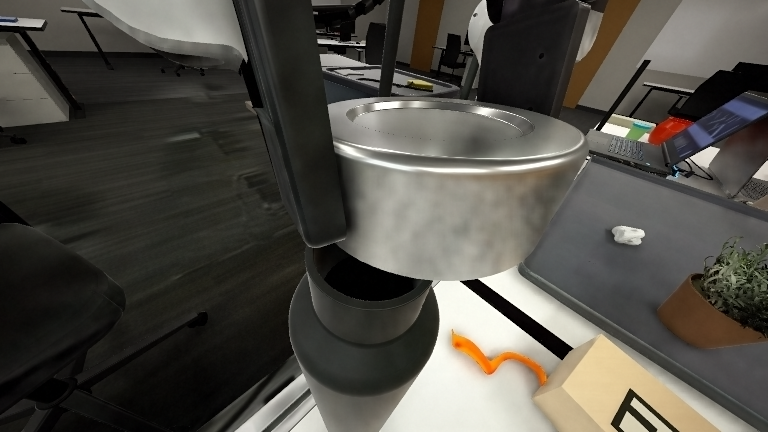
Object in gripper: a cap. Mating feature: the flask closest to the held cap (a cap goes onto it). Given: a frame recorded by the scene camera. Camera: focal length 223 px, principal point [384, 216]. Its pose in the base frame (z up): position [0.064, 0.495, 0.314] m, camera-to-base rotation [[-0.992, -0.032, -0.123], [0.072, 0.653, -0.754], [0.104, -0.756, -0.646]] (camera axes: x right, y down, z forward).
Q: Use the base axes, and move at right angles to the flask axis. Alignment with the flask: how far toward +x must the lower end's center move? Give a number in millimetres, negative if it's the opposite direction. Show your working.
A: Move to the right ≈ -12.6 mm, along [-0.97, 0.23, 0.00]
Move further from the camera ≈ 3.5 mm, along [-0.23, -0.97, 0.00]
x: -12.6 × -0.97 + 3.5 × -0.23 = 11.4 mm
So: 11.4
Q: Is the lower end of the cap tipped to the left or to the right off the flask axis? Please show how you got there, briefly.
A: Lower end at [422, 199]
20 mm back along its center line: [433, 123]
If it were straight, that would be at [441, 126]
The difference has a component of 8.2 px to the left
At about 4.53 px/mm, that's 8.2 / 4.53 = 1.8 mm
Its upper end leans asin(1.8 / 20) = 5° that way, so its lower end points to the right
So: right
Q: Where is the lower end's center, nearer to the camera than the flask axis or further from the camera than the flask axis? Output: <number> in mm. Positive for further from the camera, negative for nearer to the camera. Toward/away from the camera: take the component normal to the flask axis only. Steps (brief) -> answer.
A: Lower end at [422, 199], flask at [373, 247]
Gap along the axis ≈ 27.2 mm
Pushed straight on, it lands at [405, 260]
Its miss has a component of 7.3 px nearer to the camera
Scale that way ≈ 2.12 px/mm
Offset = 7.3 / 2.12 = 3.4 mm
So: -3.4
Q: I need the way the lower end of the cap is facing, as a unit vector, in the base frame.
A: [-0.07, 0.09, -0.99]
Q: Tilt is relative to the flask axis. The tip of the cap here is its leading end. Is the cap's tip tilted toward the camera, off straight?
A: Yes.
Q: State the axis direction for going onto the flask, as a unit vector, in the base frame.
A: [0.00, 0.00, -1.00]
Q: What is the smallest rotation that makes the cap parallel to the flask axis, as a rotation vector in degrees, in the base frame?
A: [-5, -4, 0]
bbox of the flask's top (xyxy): [304, 206, 438, 310]
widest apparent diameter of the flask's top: 134 px
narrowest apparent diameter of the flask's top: 103 px
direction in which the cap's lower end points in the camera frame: [-0.03, 0.82, 0.58]
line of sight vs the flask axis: 42 degrees
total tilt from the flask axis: 7 degrees
